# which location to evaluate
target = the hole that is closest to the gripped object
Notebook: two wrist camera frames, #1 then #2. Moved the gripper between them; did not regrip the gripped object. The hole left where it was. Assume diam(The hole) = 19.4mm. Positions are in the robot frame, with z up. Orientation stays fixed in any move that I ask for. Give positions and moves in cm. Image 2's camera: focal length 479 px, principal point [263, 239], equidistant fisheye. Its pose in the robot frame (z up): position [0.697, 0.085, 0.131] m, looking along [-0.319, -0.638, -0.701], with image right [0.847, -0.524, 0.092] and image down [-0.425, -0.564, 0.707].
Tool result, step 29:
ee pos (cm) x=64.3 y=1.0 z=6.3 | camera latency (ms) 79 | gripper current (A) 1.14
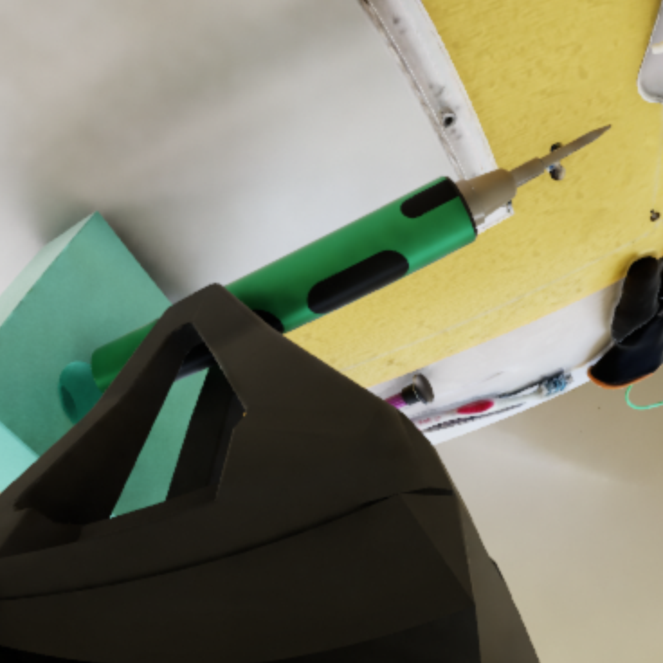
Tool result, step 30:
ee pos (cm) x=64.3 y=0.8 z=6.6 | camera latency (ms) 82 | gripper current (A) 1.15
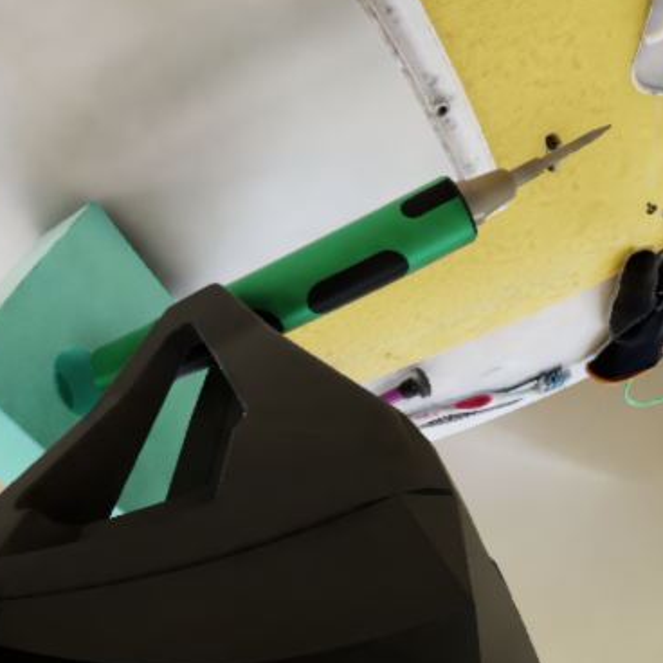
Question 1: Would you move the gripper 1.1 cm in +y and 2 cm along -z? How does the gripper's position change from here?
x=0.0 y=1.1 z=-2.0
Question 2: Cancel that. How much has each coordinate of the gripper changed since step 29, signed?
x=0.0 y=-0.2 z=0.3
